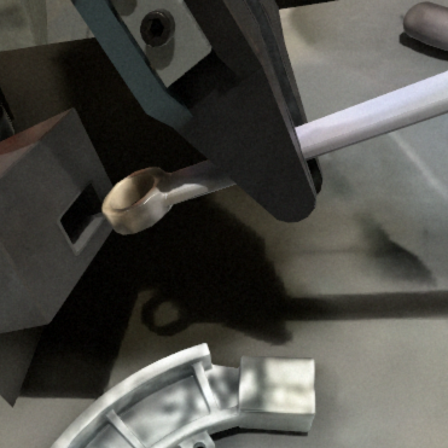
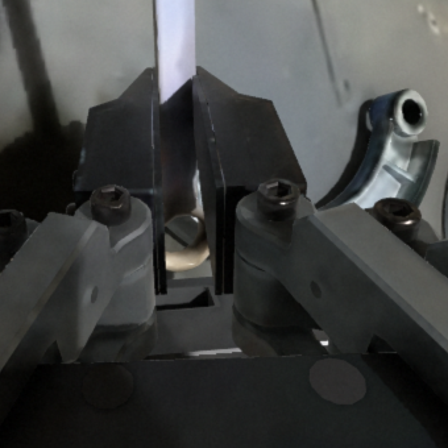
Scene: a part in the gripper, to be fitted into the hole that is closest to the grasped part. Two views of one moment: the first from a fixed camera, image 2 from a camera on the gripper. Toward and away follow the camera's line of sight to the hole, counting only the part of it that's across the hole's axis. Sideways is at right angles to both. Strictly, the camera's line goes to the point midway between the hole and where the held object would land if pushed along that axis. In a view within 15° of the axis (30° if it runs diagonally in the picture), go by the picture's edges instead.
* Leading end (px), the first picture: [109, 210]
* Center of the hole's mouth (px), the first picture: [84, 216]
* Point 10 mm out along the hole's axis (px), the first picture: [117, 205]
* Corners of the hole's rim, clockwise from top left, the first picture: [90, 181], [106, 213], [77, 253], [58, 219]
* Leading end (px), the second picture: [179, 266]
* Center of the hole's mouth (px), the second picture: [169, 298]
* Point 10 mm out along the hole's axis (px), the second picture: [168, 261]
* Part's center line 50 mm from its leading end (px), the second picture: [174, 54]
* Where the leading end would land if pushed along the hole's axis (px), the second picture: [180, 298]
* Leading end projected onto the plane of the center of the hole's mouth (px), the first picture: [79, 220]

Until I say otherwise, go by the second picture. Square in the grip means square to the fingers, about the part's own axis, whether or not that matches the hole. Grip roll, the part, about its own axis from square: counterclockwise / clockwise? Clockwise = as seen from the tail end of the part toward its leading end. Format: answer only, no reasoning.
Counterclockwise

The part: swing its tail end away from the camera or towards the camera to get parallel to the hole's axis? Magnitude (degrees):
Away, 1.5 degrees

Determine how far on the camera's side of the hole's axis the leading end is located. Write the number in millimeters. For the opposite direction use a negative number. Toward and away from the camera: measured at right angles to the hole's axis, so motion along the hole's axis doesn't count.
0.0

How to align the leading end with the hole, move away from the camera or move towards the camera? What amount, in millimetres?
0.0 mm

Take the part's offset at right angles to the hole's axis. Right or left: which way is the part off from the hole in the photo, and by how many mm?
Right, 2.5 mm

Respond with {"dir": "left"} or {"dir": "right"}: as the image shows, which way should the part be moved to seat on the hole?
{"dir": "left"}

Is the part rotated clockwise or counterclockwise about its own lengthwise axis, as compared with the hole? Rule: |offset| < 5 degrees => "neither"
Counterclockwise

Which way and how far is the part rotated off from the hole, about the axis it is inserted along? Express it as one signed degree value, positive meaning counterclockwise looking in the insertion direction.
+10.9°

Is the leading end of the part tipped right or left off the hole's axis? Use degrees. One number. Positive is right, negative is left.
-0.3

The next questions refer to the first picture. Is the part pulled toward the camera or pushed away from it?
pulled
